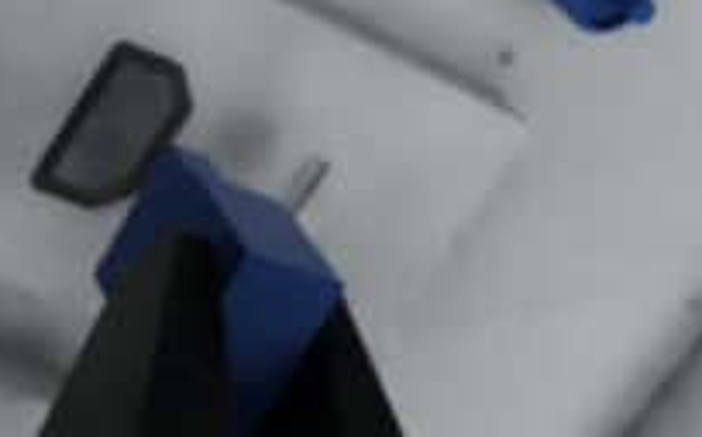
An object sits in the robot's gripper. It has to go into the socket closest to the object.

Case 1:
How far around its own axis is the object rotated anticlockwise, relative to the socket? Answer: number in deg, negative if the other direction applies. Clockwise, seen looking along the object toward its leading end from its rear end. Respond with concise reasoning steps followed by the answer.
Across its leading end, its midline runs from (121, 283) to (197, 151)
Matched to the socket, that would run from (121, 283) to (197, 151)
So it's rolled about 0°
So: 0
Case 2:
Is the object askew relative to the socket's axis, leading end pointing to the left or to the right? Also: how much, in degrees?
5 degrees left
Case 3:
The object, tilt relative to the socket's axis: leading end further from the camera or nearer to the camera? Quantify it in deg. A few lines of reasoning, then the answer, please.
Leading end at (159, 218)
20 mm back along its center line: (218, 318)
If it were straight, that would be at (206, 331)
The difference has a component of 6.1 px nearer to the camera
At about 7.6 px/mm, that's 6.1 / 7.6 = 0.8 mm
Its rear end leans asin(0.8 / 20) = 2° that way, so its leading end points further from the camera
So: 2 degrees further
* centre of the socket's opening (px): (119, 131)
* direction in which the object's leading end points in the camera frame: [-0.33, -0.32, 0.89]
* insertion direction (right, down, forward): [-0.27, -0.39, 0.88]
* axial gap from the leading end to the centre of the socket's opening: 19.3 mm
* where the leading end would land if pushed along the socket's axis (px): (122, 131)
